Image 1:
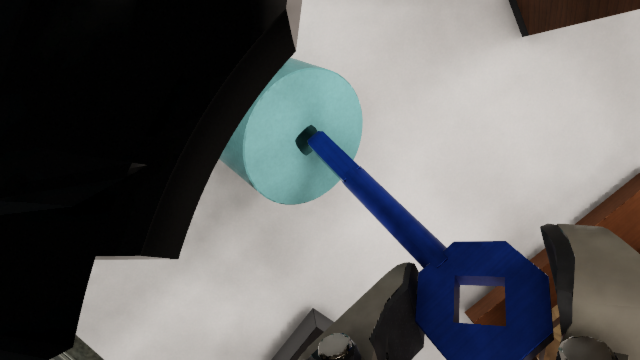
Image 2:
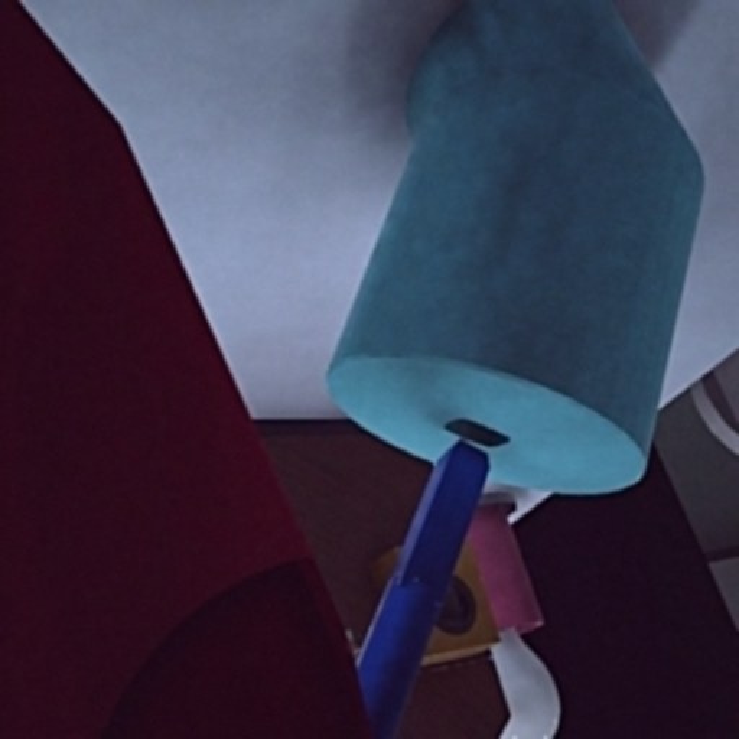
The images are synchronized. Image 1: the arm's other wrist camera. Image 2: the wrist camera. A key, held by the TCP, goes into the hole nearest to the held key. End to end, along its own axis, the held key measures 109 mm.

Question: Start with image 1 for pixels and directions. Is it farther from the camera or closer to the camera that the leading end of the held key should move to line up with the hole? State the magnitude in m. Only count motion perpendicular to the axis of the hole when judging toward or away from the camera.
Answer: closer, 0.0006 m
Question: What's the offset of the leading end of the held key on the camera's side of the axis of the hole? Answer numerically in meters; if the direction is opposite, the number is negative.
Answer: -0.0006
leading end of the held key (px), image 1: (315, 139)
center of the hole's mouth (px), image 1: (308, 140)
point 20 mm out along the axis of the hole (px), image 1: (337, 156)
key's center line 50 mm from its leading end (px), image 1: (388, 211)
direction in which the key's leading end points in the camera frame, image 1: [-0.50, -0.55, 0.67]
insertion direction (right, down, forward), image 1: [-0.57, -0.37, 0.73]
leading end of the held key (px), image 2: (468, 450)
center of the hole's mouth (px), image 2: (476, 433)
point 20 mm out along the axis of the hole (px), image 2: (445, 536)
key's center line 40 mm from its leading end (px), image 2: (391, 657)
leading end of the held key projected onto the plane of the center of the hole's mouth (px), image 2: (472, 435)
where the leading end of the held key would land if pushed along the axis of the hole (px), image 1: (311, 137)
